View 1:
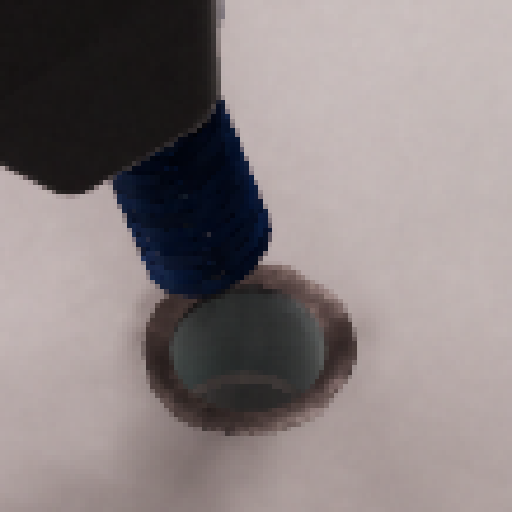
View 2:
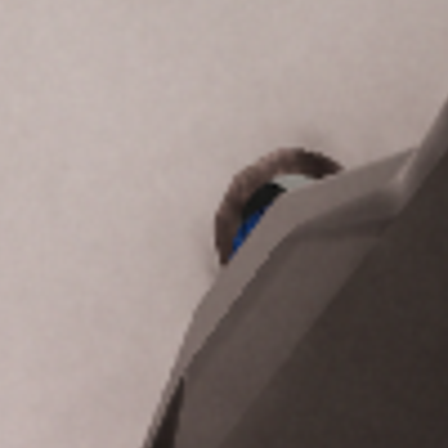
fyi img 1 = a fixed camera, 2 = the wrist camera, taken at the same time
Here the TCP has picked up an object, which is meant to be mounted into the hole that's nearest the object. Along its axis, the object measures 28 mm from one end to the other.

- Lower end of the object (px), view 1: (209, 246)
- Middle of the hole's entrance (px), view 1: (248, 348)
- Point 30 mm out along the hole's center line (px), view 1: (256, 38)
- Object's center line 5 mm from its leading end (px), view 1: (187, 193)
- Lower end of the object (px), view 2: (284, 254)
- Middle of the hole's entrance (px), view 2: (295, 238)
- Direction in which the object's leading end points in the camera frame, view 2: [-0.20, -0.11, 0.97]
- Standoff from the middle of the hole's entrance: 7 mm
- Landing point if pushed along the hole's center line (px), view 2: (251, 254)
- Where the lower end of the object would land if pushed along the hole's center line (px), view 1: (207, 311)

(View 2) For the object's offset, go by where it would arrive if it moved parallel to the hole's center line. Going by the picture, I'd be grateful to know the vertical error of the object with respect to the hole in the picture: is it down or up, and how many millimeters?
Down, 1 mm

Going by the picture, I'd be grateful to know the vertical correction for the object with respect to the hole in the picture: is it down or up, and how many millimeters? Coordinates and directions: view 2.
Up, 1 mm

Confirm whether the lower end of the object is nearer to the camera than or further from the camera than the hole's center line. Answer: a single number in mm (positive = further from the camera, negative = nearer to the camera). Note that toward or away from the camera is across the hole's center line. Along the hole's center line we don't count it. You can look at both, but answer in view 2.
-3

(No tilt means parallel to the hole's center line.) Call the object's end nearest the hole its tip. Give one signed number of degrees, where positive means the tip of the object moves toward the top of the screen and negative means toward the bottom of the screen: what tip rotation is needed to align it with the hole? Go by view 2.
-13

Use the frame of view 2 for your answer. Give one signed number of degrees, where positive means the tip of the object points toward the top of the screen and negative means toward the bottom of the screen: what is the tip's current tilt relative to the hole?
13

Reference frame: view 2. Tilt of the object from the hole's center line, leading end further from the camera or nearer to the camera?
Further
